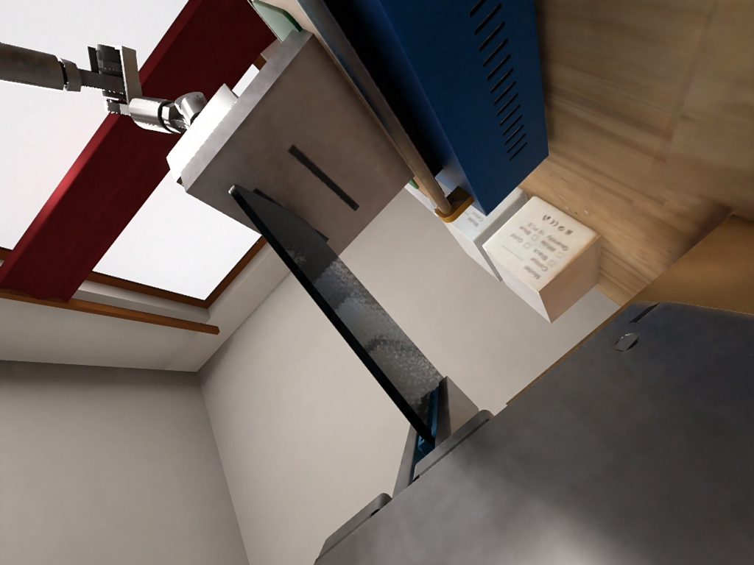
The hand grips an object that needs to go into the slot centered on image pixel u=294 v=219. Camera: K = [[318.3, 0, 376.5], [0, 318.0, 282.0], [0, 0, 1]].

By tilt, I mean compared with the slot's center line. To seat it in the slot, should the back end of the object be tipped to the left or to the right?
left

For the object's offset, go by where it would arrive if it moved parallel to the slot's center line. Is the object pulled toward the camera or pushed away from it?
pulled

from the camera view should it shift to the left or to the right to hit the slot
to the right

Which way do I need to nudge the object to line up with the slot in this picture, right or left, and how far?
Right, 8 mm

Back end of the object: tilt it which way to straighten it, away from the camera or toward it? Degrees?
Toward the camera, 17°

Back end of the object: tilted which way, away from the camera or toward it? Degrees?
Away from the camera, 17°
